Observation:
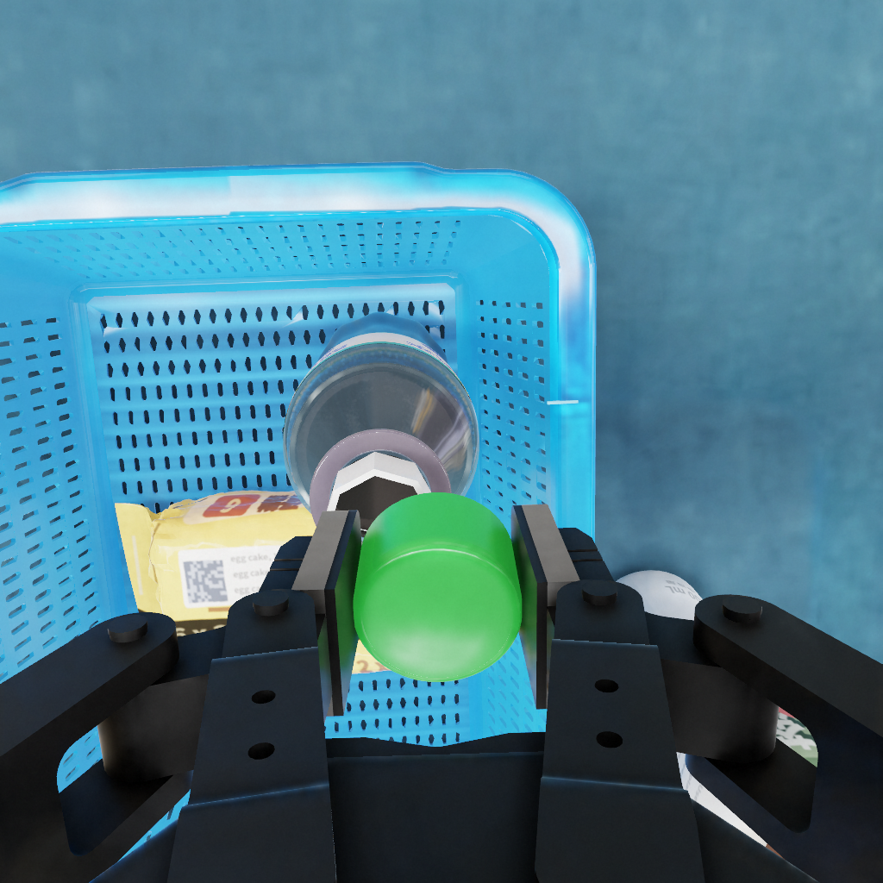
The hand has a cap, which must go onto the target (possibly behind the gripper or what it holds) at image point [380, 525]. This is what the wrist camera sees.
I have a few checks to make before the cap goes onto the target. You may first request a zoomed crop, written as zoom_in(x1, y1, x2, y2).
zoom_in(150, 390, 570, 810)
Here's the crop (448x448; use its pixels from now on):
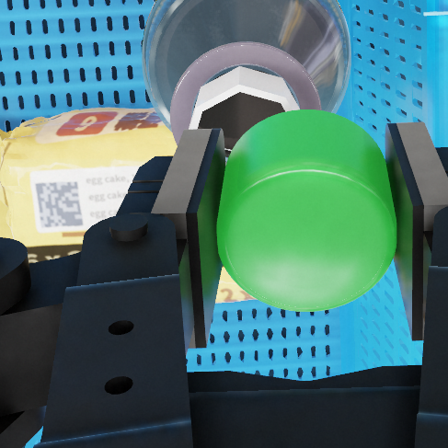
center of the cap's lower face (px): (306, 182)
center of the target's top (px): (245, 144)
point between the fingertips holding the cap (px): (305, 189)
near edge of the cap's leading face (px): (300, 109)
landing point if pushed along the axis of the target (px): (301, 154)
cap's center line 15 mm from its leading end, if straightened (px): (311, 214)
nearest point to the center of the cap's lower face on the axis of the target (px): (245, 172)
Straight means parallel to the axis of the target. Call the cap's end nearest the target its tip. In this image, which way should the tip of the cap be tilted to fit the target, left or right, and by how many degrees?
Left, 4 degrees
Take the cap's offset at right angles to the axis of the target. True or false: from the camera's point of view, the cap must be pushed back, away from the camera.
False
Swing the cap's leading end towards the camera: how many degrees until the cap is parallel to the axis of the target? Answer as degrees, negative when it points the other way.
-11
